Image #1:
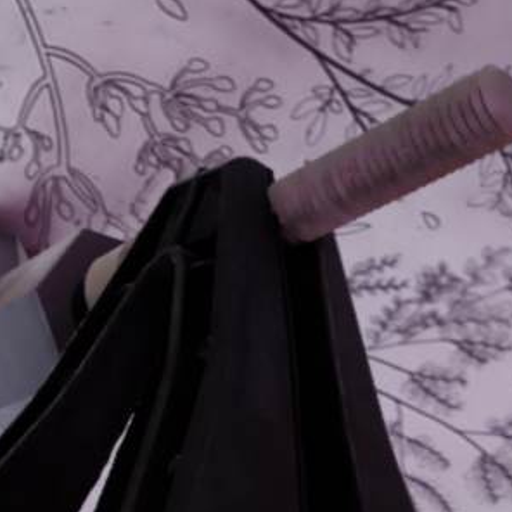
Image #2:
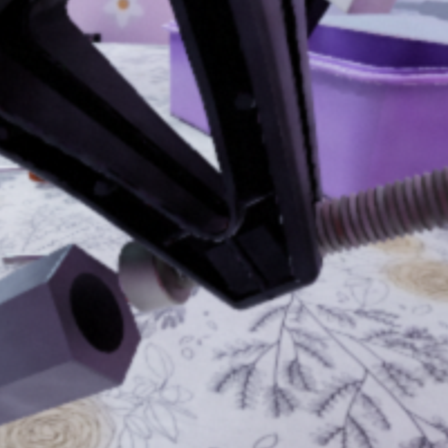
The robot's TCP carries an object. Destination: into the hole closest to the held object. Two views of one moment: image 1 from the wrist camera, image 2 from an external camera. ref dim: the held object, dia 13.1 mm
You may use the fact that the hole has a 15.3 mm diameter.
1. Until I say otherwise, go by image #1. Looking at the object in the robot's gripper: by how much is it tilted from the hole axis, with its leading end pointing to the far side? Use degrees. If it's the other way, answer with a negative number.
-8.1
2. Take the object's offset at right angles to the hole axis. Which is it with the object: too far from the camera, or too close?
Too close to the camera, 4.4 mm.
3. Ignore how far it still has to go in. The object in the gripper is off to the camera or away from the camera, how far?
To the camera, 4.4 mm.
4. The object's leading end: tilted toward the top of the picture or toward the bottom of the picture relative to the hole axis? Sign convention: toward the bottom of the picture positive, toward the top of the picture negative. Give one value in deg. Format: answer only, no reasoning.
1.4
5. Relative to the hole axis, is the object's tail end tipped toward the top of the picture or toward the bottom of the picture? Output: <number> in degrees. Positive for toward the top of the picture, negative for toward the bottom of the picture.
1.4
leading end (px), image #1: (119, 301)
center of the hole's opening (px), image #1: (117, 314)
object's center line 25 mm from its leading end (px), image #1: (245, 235)
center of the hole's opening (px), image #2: (97, 312)
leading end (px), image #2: (136, 277)
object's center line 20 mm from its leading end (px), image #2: (239, 250)
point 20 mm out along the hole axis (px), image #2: (192, 273)
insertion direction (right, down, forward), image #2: [-0.77, 0.36, 0.53]
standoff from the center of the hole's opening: 8.2 mm
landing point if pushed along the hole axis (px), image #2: (101, 292)
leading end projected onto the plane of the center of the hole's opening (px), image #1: (89, 315)
